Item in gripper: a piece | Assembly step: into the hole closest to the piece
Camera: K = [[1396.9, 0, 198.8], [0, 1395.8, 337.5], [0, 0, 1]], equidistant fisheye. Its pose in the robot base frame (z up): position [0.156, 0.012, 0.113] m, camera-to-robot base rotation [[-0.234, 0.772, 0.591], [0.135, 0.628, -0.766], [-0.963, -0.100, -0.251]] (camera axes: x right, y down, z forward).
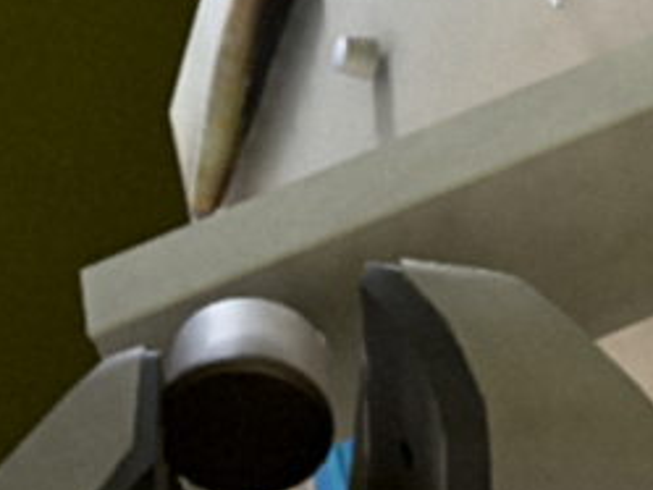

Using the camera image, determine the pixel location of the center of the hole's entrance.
(256,372)
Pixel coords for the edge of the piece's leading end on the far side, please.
(262,418)
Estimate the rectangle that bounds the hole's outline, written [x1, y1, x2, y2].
[181, 312, 330, 427]
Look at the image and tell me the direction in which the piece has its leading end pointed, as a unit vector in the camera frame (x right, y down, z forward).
[0.07, -0.61, 0.79]
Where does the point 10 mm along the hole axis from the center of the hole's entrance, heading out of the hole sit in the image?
(273,437)
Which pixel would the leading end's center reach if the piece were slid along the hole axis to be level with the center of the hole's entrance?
(235,307)
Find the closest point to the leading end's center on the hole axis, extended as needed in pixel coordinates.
(270,426)
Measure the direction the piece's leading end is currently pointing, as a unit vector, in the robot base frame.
[-0.03, -0.98, -0.21]
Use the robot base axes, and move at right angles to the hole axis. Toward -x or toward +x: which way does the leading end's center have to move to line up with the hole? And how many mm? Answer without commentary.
8.1 mm +x
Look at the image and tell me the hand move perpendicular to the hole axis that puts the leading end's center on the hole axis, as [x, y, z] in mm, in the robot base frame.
[8.1, 0.0, -4.4]
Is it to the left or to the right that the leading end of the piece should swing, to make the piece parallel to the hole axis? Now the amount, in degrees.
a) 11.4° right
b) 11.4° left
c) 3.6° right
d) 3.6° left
b
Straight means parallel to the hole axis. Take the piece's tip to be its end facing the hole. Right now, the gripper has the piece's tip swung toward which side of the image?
Right
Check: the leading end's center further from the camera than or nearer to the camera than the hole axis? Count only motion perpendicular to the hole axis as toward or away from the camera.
Nearer
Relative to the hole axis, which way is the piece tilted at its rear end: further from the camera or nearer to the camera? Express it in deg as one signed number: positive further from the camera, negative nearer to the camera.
-4.0
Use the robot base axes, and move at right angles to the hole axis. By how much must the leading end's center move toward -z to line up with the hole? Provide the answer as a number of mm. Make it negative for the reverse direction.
4.4
